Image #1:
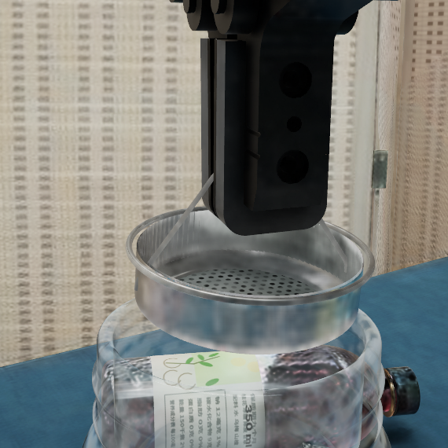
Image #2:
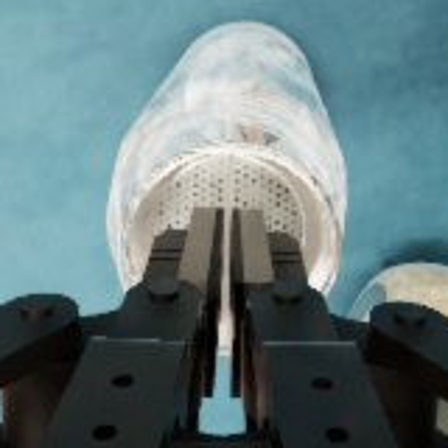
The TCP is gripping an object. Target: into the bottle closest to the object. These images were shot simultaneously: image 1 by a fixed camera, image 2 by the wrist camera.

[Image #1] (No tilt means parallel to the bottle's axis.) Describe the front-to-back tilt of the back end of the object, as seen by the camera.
Leaning toward the camera

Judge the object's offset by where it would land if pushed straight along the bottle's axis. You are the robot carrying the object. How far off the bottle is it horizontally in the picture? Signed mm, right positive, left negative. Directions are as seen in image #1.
+1 mm

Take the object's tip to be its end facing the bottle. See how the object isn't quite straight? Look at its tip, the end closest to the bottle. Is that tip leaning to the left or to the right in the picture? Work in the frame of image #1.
Left

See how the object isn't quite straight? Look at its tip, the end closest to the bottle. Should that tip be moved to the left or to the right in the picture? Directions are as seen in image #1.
Right

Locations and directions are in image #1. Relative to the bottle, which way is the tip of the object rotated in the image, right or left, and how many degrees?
Left, 3 degrees
